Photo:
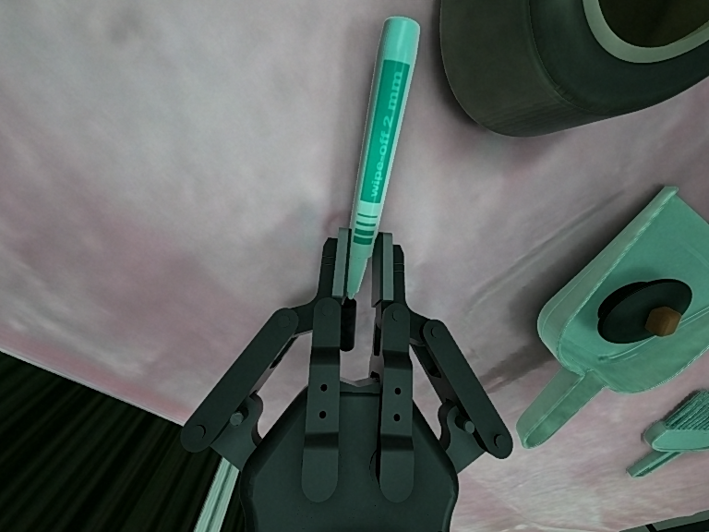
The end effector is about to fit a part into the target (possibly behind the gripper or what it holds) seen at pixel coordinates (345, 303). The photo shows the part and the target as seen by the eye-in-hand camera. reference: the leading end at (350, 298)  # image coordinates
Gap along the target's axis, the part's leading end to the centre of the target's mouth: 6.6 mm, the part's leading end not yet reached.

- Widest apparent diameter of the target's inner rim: 17 px
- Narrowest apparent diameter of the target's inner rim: 10 px
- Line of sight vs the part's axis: 51°
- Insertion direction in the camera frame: [0.00, 0.88, 0.48]
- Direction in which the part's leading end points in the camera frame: [-0.16, 0.85, 0.51]
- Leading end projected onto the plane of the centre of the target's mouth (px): (350, 306)

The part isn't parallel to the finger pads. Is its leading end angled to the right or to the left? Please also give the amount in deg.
Left, 2°

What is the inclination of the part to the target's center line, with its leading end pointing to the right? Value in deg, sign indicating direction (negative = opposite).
-9

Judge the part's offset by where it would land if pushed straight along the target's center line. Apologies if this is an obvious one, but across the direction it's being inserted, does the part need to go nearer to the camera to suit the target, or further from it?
further

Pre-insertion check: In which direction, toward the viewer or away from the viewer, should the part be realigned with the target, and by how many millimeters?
Away from the viewer, 3.5 mm

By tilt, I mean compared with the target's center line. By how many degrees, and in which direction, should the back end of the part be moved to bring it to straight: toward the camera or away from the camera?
3°, away from the camera

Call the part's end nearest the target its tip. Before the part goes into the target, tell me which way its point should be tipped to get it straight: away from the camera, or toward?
Toward
